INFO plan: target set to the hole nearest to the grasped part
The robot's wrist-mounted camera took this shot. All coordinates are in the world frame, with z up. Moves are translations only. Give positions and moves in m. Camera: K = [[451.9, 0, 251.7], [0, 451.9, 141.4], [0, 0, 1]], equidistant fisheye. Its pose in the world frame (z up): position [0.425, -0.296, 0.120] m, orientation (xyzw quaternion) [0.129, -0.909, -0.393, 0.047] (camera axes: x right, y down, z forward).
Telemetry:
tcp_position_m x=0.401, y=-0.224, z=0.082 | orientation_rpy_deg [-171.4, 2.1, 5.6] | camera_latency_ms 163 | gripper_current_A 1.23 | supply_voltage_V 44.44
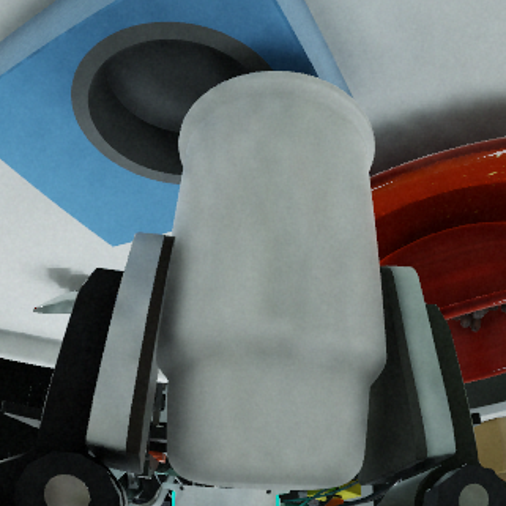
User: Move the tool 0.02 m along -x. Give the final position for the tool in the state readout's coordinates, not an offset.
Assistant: x=0.381, y=-0.224, z=0.082
